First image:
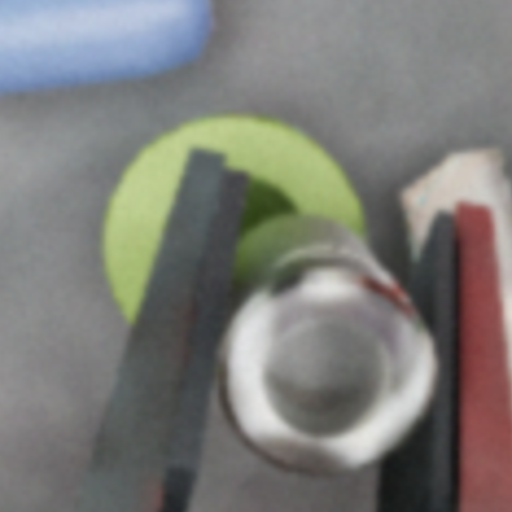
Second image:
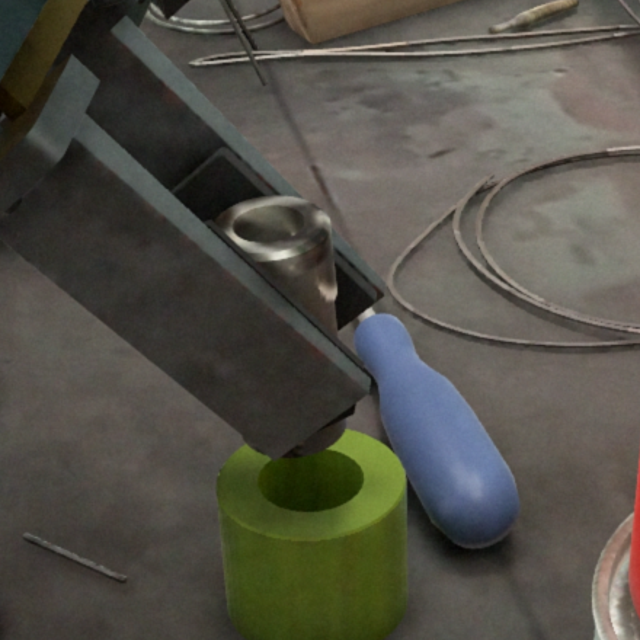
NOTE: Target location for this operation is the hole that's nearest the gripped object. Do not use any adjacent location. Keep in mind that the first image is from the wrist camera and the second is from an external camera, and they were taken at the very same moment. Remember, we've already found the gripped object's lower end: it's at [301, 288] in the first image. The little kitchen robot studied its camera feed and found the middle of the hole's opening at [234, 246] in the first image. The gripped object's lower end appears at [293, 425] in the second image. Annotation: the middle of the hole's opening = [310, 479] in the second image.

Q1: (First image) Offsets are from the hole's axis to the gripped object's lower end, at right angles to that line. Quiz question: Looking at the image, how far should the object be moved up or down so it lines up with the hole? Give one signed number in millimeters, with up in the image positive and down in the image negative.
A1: +3.1 mm

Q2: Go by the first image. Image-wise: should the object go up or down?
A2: Up

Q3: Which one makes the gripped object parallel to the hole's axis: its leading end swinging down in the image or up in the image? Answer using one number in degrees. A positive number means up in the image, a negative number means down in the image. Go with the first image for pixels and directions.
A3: -3

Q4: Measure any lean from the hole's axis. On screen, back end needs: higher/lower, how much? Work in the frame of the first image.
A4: Higher, 3°

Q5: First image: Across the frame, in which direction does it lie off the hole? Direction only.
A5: right

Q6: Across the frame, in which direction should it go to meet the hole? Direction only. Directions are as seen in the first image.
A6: left

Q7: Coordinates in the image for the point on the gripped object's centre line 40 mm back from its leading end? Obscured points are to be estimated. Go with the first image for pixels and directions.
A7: [328, 365]

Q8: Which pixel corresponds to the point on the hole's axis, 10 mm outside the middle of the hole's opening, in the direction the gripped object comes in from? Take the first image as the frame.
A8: [233, 255]

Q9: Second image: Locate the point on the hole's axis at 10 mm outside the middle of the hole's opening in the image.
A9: [308, 438]

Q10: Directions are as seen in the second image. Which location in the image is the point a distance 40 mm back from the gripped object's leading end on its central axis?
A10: [272, 244]

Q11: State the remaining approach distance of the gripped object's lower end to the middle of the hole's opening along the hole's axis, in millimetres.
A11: 19.9 mm

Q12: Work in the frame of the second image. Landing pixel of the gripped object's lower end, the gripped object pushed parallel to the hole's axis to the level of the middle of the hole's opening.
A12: [298, 507]

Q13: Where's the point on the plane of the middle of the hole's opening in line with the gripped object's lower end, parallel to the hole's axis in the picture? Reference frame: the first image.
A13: [296, 268]

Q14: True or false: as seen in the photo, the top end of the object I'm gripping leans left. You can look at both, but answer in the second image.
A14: True

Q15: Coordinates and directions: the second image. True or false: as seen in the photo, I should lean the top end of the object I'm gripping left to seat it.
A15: False

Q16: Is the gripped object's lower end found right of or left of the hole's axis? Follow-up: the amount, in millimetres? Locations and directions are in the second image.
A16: Left, 2.7 mm

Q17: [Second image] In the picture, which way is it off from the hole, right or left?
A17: left
